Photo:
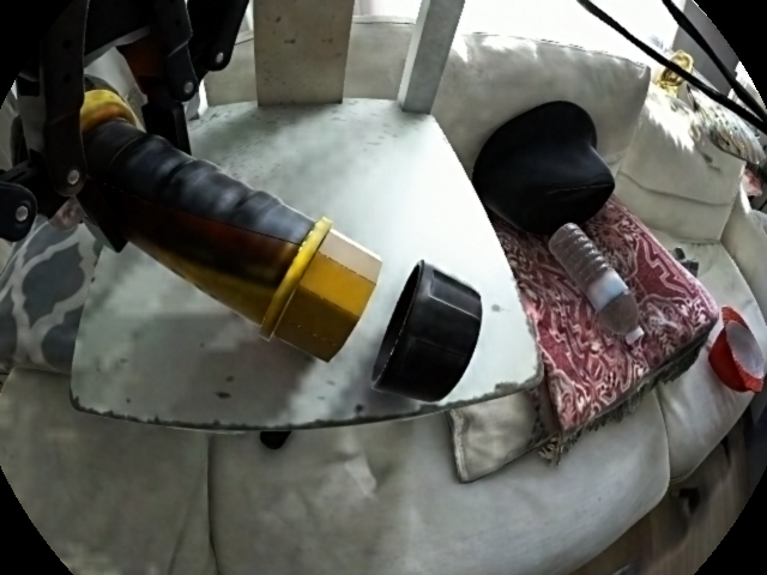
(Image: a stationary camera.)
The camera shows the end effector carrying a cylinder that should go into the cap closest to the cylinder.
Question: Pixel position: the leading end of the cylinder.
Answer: (350, 308)
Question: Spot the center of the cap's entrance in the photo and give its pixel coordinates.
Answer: (395, 323)
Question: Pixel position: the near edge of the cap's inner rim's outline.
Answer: (402, 325)
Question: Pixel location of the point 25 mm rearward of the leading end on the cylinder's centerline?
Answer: (292, 277)
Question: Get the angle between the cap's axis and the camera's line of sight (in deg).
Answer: 84
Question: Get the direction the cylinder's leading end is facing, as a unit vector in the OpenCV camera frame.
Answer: [0.85, 0.48, 0.24]
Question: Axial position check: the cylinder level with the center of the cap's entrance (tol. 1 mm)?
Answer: No
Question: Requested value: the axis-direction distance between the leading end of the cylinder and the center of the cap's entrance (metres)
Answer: 0.0177
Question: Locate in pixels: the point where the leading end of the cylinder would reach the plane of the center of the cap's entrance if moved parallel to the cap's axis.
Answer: (393, 325)
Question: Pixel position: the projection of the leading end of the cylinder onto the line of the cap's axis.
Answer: (351, 306)
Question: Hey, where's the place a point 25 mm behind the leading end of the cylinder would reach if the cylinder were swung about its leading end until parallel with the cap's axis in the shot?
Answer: (291, 285)
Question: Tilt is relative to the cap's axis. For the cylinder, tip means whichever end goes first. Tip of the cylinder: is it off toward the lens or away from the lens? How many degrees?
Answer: Away from the lens, 13°
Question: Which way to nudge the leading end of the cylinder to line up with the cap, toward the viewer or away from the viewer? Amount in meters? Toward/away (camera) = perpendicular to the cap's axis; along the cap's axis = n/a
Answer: Hard to tell from this view: somewhere between 0.0150 m toward and 0.0040 m away. A closer look or another angle would help.
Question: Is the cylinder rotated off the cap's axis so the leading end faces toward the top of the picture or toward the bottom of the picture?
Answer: Down
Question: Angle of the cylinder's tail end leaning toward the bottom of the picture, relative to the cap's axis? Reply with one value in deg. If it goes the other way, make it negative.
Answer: -6
